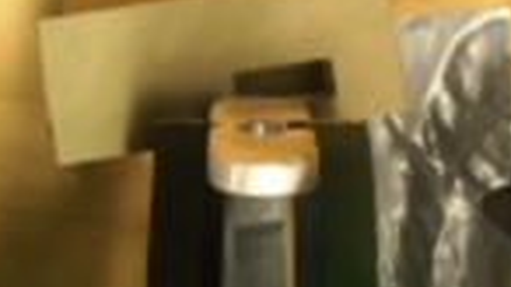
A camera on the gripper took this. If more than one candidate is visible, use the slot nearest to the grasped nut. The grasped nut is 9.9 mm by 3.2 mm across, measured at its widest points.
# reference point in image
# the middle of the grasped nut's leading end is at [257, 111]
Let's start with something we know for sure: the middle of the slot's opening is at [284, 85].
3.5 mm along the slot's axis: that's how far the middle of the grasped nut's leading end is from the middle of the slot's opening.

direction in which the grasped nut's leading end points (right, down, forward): [0.02, -0.13, 0.99]
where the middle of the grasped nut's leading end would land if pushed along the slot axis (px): [256, 109]
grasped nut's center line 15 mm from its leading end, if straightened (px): [262, 120]

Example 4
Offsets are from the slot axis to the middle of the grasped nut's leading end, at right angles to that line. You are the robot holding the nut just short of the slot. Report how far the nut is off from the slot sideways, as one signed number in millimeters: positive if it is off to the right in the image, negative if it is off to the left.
-3.0 mm

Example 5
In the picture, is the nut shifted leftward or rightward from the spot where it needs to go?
It's shifted leftward.

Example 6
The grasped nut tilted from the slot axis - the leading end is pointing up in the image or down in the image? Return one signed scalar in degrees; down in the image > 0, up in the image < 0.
-10.8

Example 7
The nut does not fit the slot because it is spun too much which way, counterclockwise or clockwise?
clockwise

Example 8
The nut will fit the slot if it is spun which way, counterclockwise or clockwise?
counterclockwise

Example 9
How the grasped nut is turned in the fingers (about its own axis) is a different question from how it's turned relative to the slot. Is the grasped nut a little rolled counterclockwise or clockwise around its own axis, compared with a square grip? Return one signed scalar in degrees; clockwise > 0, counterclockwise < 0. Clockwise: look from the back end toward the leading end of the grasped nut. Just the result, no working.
1.1

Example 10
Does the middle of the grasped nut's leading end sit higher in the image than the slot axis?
no
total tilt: 10.8°
